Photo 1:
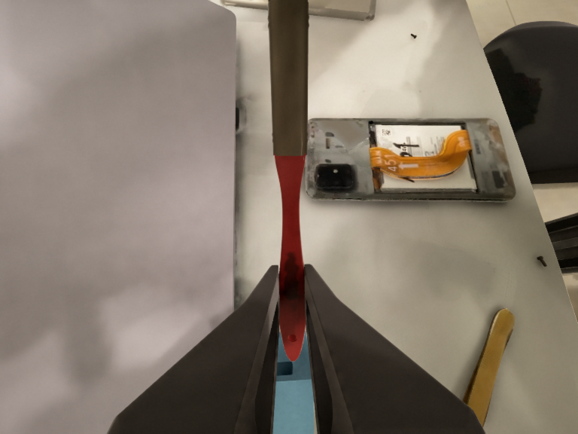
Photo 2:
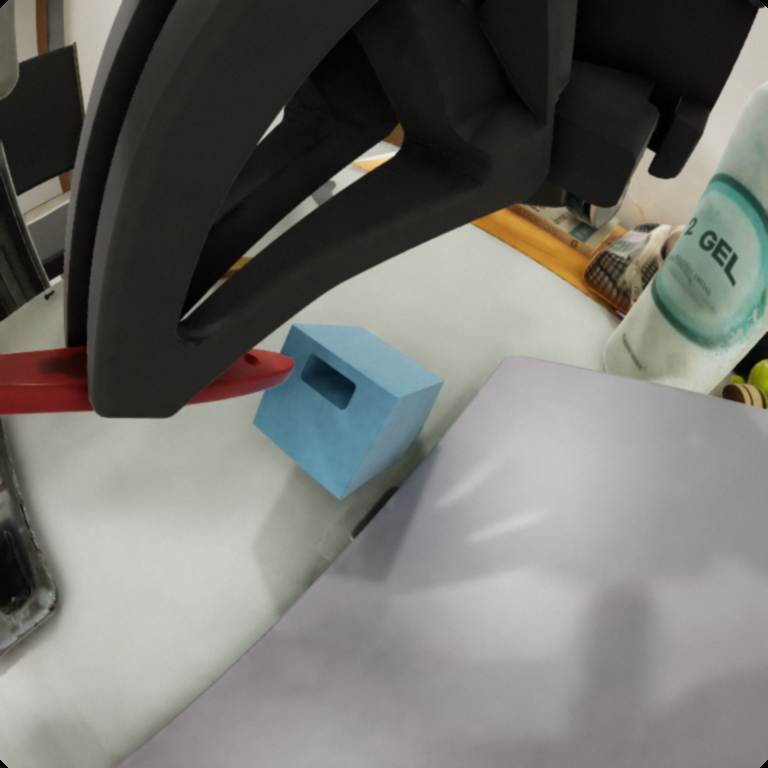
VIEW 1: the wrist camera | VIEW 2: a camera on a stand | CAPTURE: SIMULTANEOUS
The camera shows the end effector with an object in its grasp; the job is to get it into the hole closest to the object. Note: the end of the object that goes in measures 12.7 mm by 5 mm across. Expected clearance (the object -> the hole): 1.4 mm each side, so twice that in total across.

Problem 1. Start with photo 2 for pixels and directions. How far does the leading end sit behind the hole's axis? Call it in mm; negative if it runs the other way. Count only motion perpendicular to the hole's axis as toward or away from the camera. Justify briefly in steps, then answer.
Photo 2: leading end at (289, 367), hole at (327, 381)
Photo 1: leading end at (293, 357), hole at (277, 368)
Let g be the gap along the axis, d the offset away from photo 2's camera, and s the offset downward in photo 2
s ≈ -4.8 mm
In photo 2 it looks 8.4 mm out along the axis: 0.57 g + 0.82 d + 0.04 s = 8.4
In photo 1 it looks 8.0 mm across the axis (right is positive): 0.8 d - 0.6 s = 8.0
Solving: g = 5.9 mm, d = 6.4 mm
=> 6.4

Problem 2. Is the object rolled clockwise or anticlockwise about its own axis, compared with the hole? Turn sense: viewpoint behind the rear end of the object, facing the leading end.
Clockwise

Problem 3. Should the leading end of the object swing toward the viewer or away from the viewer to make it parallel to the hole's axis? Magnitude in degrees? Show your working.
Leading end at (289, 367)
50 mm back along its center line: (85, 378)
If it were straight, that would be at (85, 393)
The difference has a component of 2.1 px toward the viewer
At about 1.96 px/mm, that's 2.1 / 1.96 = 1.1 mm
Its rear end leans asin(1.1 / 50) = 1° that way, so its leading end points away from the viewer
=> Toward, 1 degree

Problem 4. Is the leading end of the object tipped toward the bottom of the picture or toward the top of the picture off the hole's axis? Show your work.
Leading end at (289, 367)
50 mm back along its center line: (85, 378)
If it were straight, that would be at (85, 393)
The difference has a component of 14.6 px toward the top of the picture
At about 6.79 px/mm, that's 14.6 / 6.79 = 2.2 mm
Its rear end leans asin(2.2 / 50) = 3° that way, so its leading end points toward the bottom of the picture
=> Down

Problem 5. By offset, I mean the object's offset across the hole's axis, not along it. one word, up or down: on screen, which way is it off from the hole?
up

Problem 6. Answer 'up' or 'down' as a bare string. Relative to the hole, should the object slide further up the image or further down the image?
down
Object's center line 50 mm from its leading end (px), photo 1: (291, 266)
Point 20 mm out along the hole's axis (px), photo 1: (275, 334)
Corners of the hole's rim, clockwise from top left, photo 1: (261, 363), (292, 361), (293, 374), (260, 376)
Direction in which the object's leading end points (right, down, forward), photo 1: [0.02, 0.94, 0.34]
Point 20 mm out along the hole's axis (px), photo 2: (271, 392)
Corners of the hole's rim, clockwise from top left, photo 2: (310, 351), (357, 385), (344, 412), (299, 378)
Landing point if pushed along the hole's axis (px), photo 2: (303, 365)
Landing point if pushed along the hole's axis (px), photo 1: (293, 367)
